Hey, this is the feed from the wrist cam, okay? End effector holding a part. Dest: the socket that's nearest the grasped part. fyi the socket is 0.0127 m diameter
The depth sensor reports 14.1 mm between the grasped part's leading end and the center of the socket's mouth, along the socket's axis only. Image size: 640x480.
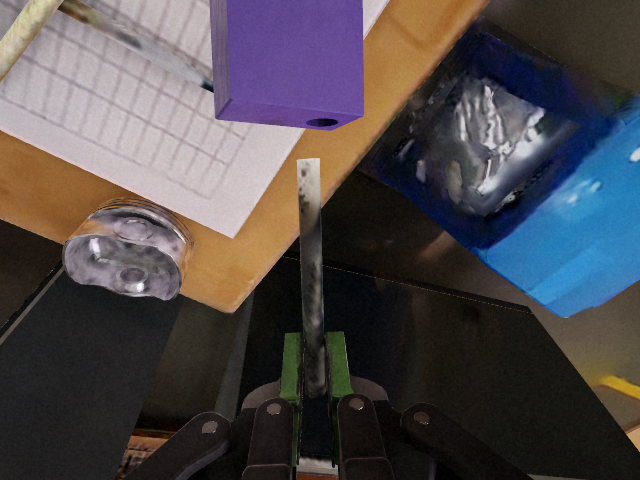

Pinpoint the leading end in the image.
(308, 158)

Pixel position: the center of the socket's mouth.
(322, 122)

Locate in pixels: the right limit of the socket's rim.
(338, 122)

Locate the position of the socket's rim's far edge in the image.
(321, 126)

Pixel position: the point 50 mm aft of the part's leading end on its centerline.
(312, 282)

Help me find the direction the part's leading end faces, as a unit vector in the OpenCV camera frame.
[-0.03, -0.98, -0.17]

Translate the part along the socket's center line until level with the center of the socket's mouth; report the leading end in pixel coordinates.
(307, 121)

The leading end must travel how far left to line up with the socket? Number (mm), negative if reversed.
-6

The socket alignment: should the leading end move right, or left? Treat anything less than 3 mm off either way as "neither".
right

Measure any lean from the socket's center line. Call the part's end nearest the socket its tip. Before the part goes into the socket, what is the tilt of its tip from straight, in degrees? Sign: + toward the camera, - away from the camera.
+5.3°

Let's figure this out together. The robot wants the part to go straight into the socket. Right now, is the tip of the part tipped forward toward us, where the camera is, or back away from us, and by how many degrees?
Forward toward us, 5.3 degrees.
